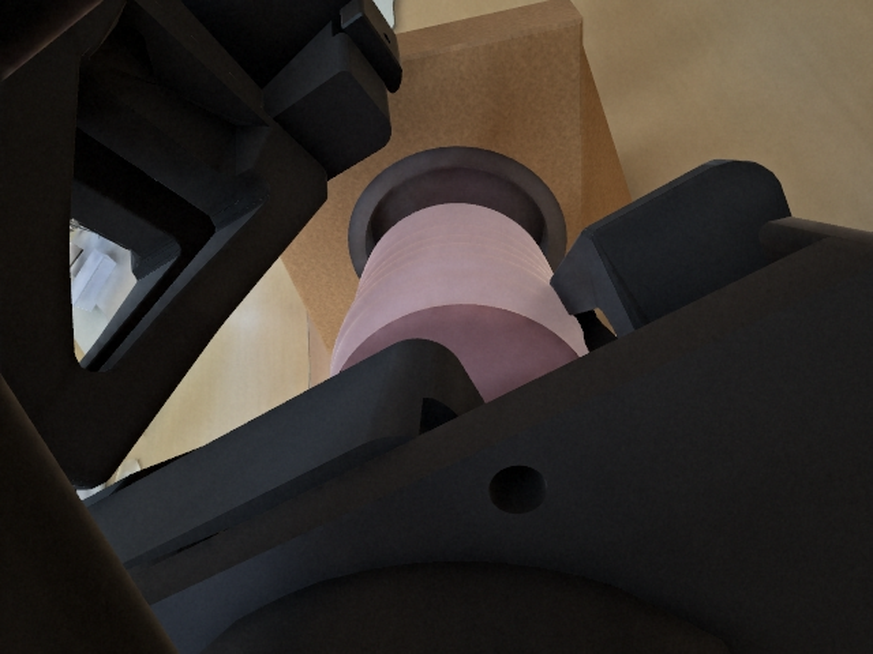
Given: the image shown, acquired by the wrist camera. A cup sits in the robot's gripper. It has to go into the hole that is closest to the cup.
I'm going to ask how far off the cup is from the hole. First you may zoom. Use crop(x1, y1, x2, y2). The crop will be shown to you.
crop(200, 30, 680, 510)
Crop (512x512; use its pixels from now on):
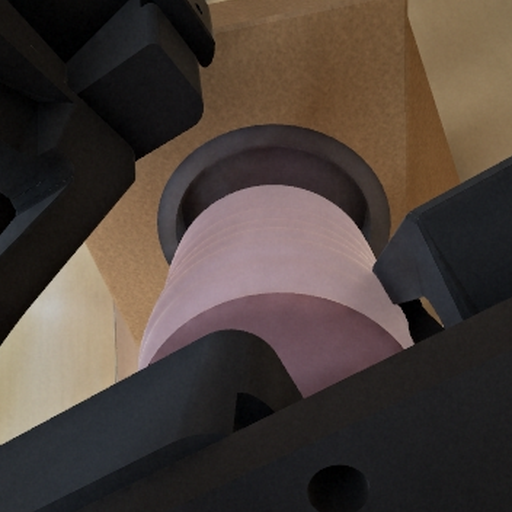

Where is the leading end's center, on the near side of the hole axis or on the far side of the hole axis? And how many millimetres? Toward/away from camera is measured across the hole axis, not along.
far side, 8.4 mm

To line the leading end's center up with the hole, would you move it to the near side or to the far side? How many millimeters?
near side, 8.4 mm

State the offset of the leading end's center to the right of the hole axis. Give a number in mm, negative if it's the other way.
+0.4

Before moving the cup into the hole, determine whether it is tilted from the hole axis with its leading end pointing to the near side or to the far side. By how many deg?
far side, 22°

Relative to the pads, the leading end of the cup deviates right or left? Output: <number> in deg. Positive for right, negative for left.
+1

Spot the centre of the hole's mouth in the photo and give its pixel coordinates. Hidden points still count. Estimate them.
(272,236)

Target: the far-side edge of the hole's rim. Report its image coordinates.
(270,308)

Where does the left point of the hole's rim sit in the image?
(176,235)

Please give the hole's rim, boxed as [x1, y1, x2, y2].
[175, 144, 371, 308]

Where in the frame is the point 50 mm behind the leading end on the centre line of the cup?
(271,339)

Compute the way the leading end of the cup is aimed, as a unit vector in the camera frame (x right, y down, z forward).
[0.04, -0.36, 0.93]

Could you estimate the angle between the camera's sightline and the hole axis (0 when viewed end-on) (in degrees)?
35°

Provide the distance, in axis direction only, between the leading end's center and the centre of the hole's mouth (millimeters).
22.0 mm

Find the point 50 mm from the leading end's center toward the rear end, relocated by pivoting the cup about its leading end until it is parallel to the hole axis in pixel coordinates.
(270,390)

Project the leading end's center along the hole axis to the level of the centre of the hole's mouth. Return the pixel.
(273,253)
